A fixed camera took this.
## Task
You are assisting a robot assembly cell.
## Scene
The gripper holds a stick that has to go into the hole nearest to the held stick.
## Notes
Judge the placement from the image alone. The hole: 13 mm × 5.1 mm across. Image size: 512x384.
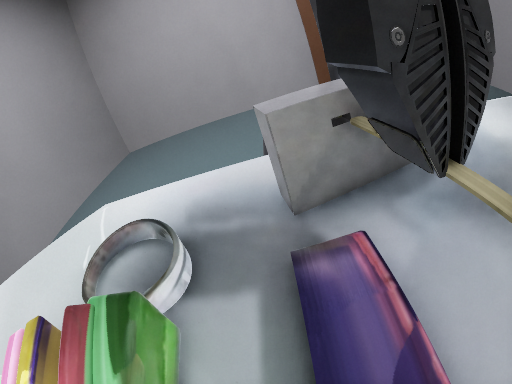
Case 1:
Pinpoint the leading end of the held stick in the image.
(354,118)
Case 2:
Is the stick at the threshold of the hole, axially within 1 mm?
No
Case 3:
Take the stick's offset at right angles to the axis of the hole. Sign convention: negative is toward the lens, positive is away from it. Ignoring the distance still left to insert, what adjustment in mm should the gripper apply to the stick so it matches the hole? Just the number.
-5
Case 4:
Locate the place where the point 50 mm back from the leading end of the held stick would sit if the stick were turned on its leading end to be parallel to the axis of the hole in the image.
(420,150)
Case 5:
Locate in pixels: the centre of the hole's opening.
(341,119)
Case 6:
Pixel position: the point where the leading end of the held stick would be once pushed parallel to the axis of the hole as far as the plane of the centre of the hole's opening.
(349,117)
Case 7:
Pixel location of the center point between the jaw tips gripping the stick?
(427,154)
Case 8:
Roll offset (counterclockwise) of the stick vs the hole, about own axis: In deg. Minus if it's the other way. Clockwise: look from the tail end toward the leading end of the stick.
1
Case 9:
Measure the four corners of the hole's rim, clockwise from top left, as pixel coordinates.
(331,118), (350,112), (351,120), (332,127)
